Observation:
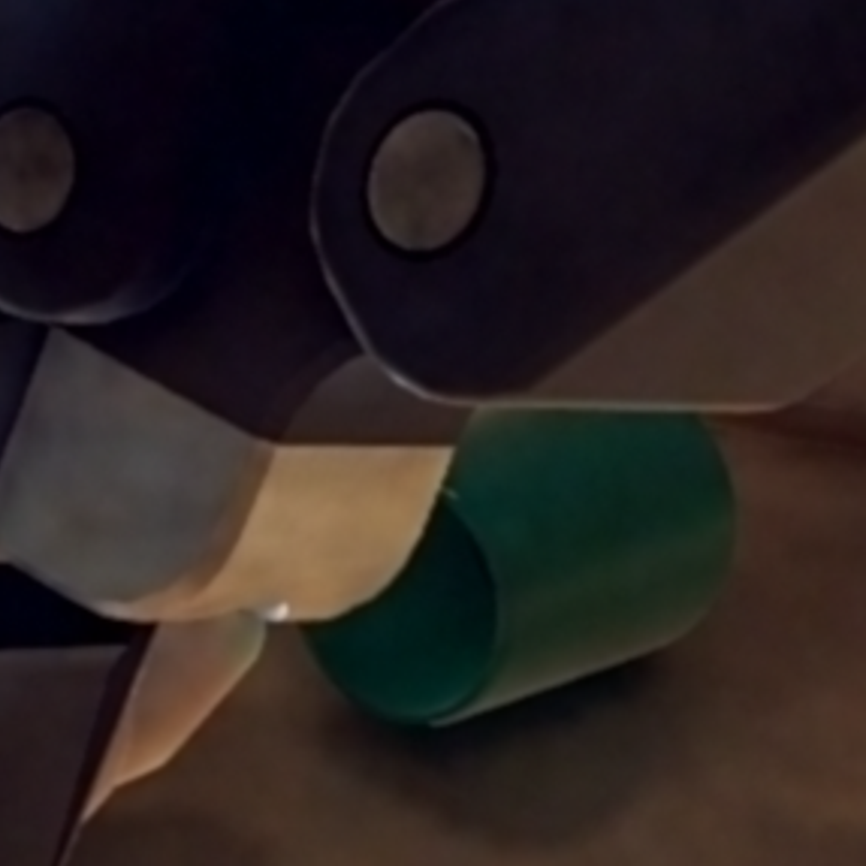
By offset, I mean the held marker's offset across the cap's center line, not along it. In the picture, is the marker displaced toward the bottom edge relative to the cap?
No
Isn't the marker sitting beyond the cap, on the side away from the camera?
Yes
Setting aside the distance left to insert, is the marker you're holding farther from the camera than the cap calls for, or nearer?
Farther
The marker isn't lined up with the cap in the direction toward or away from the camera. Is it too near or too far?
Too far
